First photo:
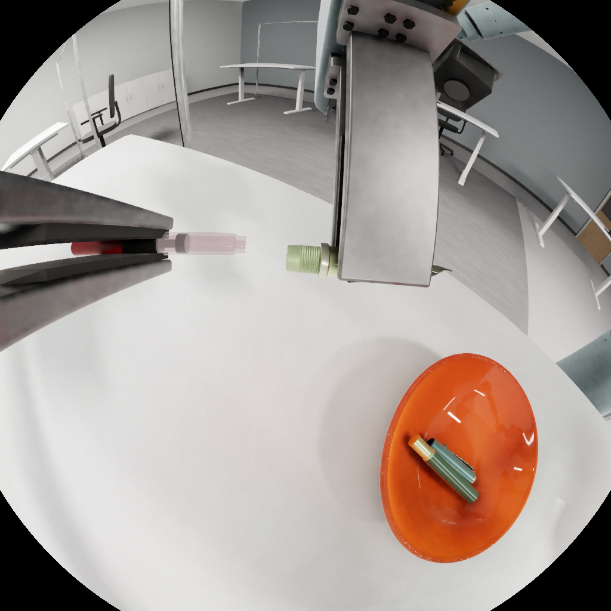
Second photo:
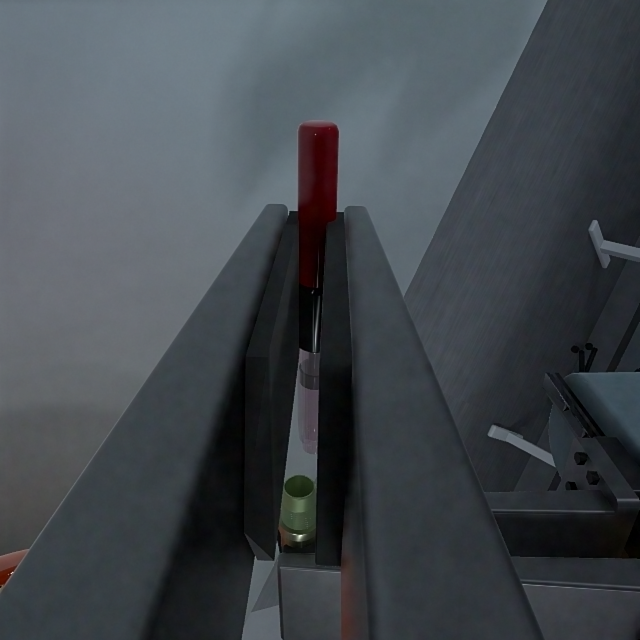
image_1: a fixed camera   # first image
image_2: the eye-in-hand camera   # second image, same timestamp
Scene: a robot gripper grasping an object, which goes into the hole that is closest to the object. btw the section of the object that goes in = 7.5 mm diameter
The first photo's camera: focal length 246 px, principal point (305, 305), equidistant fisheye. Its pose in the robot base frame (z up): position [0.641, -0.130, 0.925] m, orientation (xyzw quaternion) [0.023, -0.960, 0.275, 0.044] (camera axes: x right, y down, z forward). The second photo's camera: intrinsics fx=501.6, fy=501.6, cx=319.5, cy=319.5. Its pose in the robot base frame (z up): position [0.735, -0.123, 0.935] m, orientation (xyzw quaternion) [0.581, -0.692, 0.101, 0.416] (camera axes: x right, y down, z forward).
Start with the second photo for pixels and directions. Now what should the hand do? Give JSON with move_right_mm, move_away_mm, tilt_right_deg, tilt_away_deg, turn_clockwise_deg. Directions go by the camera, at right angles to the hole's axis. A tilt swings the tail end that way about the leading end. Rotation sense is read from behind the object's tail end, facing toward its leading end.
{"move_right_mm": -3.5, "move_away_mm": 0.4, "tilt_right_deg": 0, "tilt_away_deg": 6, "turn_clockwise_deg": 0}
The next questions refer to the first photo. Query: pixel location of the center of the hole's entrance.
(286, 257)
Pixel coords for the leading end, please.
(246, 244)
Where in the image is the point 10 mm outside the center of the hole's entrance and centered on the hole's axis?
(255, 256)
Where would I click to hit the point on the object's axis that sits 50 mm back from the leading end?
(113, 245)
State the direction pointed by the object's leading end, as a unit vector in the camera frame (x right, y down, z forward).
[0.99, 0.04, 0.16]
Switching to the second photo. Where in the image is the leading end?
(313, 445)
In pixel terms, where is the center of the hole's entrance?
(299, 486)
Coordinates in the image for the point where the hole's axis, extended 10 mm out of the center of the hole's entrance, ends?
(298, 454)
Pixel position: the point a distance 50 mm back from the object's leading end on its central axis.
(316, 247)
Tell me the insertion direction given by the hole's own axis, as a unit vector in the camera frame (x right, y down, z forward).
[-0.01, 0.89, 0.45]
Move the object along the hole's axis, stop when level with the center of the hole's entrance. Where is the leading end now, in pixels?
(313, 487)
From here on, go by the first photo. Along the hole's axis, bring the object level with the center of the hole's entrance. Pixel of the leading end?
(287, 246)
